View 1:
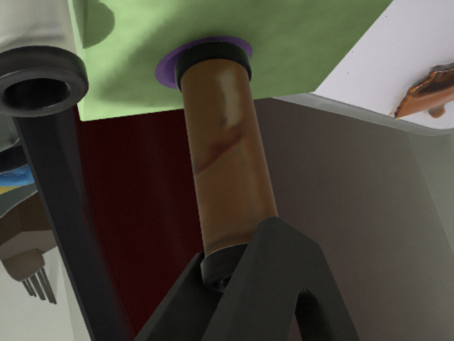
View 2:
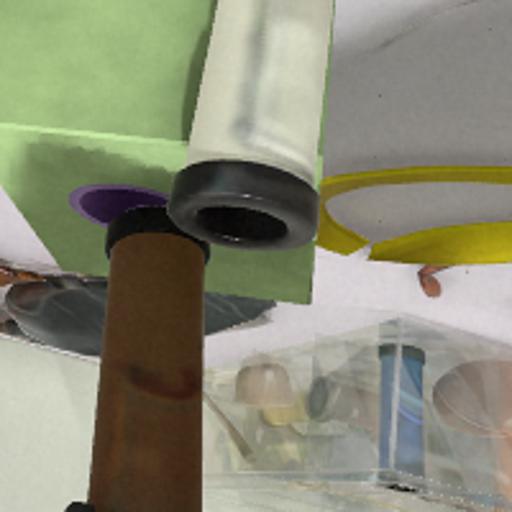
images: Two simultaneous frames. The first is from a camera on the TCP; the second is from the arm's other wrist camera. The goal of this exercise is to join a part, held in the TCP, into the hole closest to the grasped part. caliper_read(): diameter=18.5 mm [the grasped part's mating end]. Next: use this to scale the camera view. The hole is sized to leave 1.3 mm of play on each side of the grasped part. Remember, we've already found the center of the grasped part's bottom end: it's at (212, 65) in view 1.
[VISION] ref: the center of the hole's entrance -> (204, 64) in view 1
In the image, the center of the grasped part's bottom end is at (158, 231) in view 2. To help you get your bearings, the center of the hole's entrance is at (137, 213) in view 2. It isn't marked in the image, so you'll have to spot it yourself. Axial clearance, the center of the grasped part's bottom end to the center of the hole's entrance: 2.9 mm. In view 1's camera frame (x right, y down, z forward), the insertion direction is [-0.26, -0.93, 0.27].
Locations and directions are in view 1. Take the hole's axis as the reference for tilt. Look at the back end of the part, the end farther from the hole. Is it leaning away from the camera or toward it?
Toward it
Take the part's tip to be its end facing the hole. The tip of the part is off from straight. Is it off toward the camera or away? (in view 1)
away
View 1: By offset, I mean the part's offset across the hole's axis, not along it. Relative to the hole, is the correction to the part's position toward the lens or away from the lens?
Away from the lens
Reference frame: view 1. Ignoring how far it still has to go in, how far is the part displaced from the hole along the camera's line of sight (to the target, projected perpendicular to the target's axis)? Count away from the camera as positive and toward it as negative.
-4 mm
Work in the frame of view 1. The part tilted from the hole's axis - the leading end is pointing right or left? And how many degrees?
right, 7 degrees
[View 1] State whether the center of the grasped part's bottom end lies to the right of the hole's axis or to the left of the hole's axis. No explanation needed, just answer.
right
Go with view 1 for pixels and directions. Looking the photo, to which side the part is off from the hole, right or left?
Right
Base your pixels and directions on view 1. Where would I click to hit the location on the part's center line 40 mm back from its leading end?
(232, 216)
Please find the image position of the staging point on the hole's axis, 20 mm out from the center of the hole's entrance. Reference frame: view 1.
(224, 136)
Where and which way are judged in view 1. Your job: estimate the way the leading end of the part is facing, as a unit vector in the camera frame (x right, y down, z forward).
[-0.12, -0.88, 0.46]
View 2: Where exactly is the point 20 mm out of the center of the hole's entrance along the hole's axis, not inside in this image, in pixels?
(114, 325)
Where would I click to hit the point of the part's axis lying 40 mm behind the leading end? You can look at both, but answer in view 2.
(144, 477)
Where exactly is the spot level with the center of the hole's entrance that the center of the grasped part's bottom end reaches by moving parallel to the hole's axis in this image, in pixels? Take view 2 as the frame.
(161, 216)
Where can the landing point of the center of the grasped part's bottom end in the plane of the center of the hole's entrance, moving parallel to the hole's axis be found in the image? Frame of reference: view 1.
(209, 55)
